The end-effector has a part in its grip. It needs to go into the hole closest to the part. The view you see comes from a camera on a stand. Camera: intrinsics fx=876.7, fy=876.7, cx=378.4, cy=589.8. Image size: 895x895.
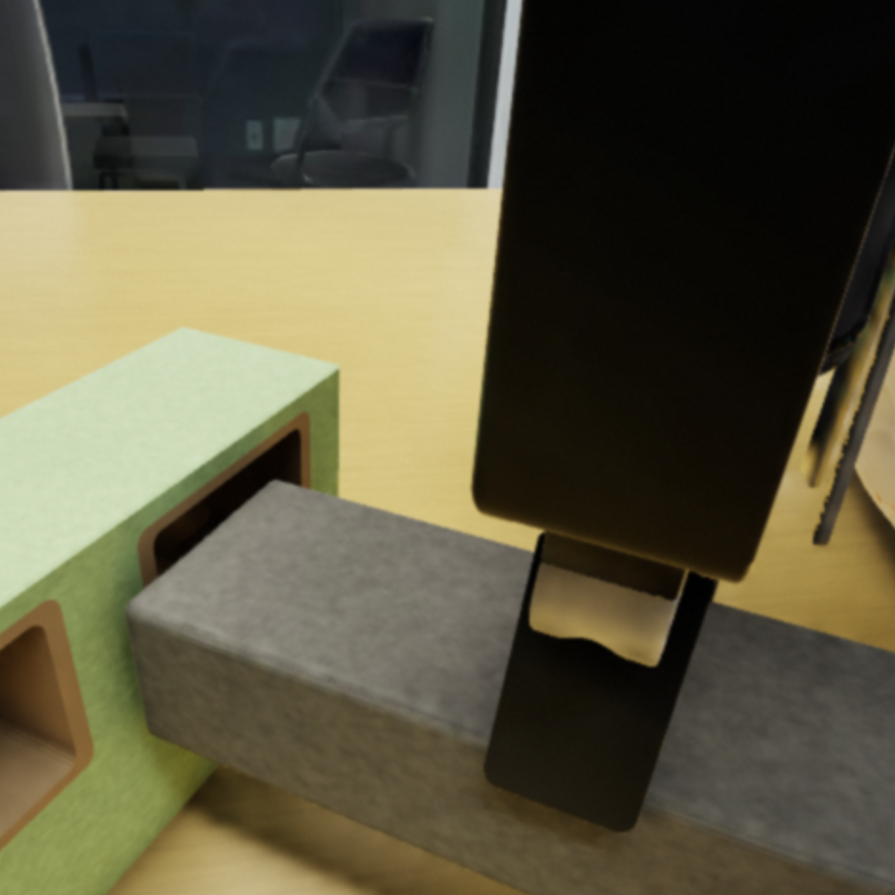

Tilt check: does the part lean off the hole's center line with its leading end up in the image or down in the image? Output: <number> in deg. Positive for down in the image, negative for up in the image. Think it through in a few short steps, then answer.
Leading end at (210, 599)
50 mm back along its center line: (442, 678)
If it were straight, that would be at (440, 684)
The difference has a component of 5.6 px up in the image
At about 5.59 px/mm, that's 5.6 / 5.59 = 1.0 mm
Its tail end leans asin(1.0 / 50) = 1° that way, so its leading end points down in the image
Answer: +1

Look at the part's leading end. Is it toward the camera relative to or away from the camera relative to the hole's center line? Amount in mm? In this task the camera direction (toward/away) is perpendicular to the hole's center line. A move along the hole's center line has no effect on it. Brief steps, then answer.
Leading end at (210, 599), hole at (239, 544)
Gap along the axis ≈ 2.5 mm
Pushed straight in, it lands at (200, 595)
Its miss has a component of 18.8 px toward the camera
Scale that way ≈ 2.52 px/mm
Offset = 18.8 / 2.52 = 7.5 mm
Answer: 7.5 mm toward

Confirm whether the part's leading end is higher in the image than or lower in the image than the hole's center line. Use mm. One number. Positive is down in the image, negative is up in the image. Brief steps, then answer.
Leading end at (210, 599), hole at (239, 544)
Gap along the axis ≈ 2.5 mm
Pushed straight in, it lands at (200, 595)
Its miss has a component of 61.4 px down in the image
Scale that way ≈ 4.9 px/mm
Offset = 61.4 / 4.9 = 12.5 mm
Answer: +12.5
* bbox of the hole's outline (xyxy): [151, 424, 303, 674]
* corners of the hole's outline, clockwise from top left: (151, 536), (300, 424), (303, 549), (172, 674)
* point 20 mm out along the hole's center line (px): (322, 572)
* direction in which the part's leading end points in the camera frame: [-0.90, -0.28, 0.34]
